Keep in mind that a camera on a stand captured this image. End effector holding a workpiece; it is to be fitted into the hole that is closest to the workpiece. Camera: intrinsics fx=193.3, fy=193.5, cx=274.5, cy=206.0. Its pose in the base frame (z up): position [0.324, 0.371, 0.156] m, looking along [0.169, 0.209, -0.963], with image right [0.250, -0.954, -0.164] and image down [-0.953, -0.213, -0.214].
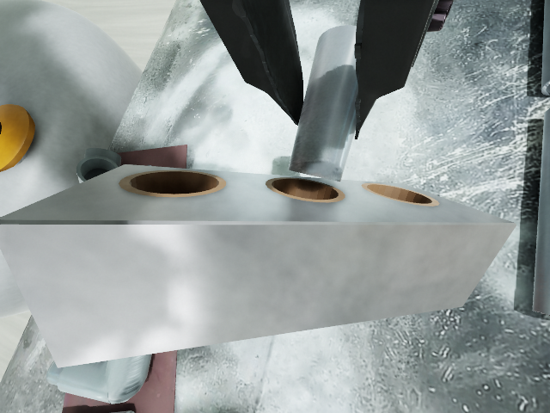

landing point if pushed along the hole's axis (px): (312, 181)

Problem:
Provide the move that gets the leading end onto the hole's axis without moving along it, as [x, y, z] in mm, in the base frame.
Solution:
[-7.2, 1.9, 11.3]

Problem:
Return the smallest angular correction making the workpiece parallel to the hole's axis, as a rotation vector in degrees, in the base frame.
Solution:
[-1, -11, 2]
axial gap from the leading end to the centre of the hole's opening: 2.9 mm
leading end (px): (313, 175)

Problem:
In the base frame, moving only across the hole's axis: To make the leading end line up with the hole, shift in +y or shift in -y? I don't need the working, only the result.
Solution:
+y
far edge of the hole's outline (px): (306, 180)
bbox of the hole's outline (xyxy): [271, 178, 338, 199]

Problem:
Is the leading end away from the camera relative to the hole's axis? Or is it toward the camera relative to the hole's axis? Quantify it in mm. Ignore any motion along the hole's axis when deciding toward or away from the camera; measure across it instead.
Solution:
away, 13.3 mm

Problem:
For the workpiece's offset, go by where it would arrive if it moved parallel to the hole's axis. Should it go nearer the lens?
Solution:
Yes
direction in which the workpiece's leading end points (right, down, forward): [-0.22, 0.95, 0.21]

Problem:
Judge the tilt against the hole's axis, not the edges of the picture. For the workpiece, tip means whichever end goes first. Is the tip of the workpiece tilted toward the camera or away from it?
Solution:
toward

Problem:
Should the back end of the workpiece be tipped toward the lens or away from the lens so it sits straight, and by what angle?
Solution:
Toward the lens, 10°

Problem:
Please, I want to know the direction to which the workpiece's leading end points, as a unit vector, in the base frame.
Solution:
[-0.93, 0.05, -0.37]
